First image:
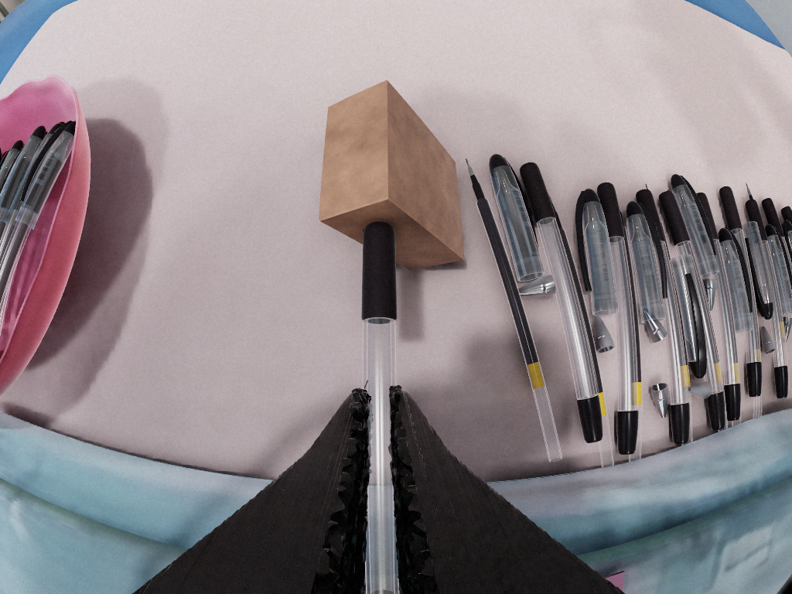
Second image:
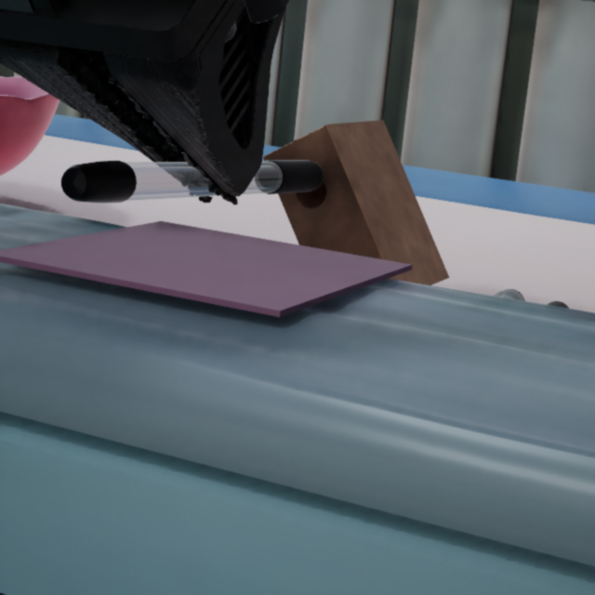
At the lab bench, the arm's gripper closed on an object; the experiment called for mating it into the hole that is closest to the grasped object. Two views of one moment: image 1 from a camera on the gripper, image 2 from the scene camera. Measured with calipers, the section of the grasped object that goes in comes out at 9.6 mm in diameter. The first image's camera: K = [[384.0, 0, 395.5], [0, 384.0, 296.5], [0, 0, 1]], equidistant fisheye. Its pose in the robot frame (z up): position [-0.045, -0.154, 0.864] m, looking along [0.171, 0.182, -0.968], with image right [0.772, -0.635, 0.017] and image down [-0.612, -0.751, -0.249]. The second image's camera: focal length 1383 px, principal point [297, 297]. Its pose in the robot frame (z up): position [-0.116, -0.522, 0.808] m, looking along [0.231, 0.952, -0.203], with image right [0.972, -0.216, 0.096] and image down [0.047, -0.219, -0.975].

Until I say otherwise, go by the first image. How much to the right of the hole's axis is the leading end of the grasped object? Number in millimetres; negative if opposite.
0.0
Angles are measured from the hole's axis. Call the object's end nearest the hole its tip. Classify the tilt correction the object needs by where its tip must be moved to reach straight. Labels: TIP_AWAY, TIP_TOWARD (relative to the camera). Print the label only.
TIP_TOWARD
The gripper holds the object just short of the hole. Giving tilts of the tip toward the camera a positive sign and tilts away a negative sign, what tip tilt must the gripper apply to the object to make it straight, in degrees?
+3°
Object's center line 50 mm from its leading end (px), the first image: [379, 399]
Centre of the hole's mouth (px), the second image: [310, 191]
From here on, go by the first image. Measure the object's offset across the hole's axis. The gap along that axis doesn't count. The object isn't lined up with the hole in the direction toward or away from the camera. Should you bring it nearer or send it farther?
Farther
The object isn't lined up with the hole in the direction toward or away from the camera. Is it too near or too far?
Too near
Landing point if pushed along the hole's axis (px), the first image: [379, 224]
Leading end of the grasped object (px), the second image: [311, 175]
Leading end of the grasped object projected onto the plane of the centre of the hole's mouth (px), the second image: [312, 175]
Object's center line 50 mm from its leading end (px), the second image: [233, 178]
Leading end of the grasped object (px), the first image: [379, 227]
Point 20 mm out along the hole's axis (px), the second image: [281, 196]
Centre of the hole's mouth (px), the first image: [379, 231]
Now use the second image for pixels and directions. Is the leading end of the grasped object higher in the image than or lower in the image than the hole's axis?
Higher
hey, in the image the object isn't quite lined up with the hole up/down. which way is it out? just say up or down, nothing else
up
